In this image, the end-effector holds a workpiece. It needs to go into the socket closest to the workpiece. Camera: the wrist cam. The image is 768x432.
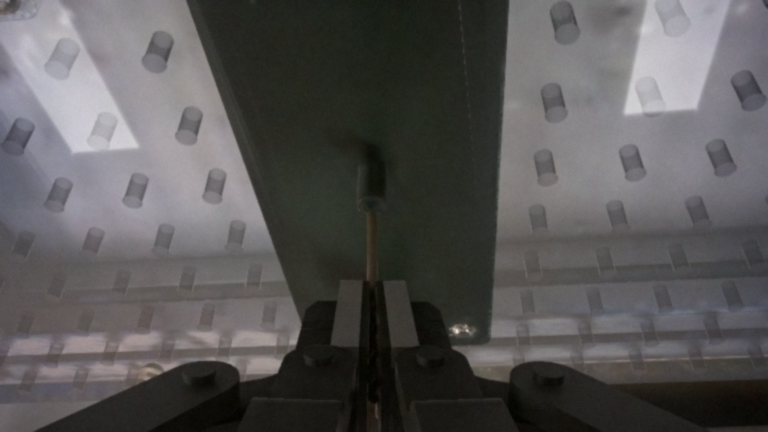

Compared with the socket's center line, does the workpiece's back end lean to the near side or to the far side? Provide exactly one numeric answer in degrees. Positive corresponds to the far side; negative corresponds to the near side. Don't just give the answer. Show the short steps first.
If it were straight, the workpiece would be seen about 50° from end-on
It's seen about 37° from end-on
Its back end leans 50 - 37 = 13° to the near side, so its leading end points to the far side
Answer: -13
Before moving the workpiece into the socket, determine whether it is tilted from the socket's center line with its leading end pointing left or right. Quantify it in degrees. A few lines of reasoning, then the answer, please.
Leading end at (371, 214)
50 mm back along its center line: (372, 362)
If it were straight, that would be at (366, 392)
The difference has a component of 5.1 px right
At about 4.8 px/mm, that's 5.1 / 4.8 = 1.1 mm
Its back end leans asin(1.1 / 50) = 1° that way, so its leading end points left
Answer: left, 1°
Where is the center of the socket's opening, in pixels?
(371, 206)
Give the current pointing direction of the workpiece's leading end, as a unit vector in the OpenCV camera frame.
[-0.02, -0.60, 0.80]
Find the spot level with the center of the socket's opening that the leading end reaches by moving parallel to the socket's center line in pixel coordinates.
(372, 206)
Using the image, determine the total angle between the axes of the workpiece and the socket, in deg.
13°
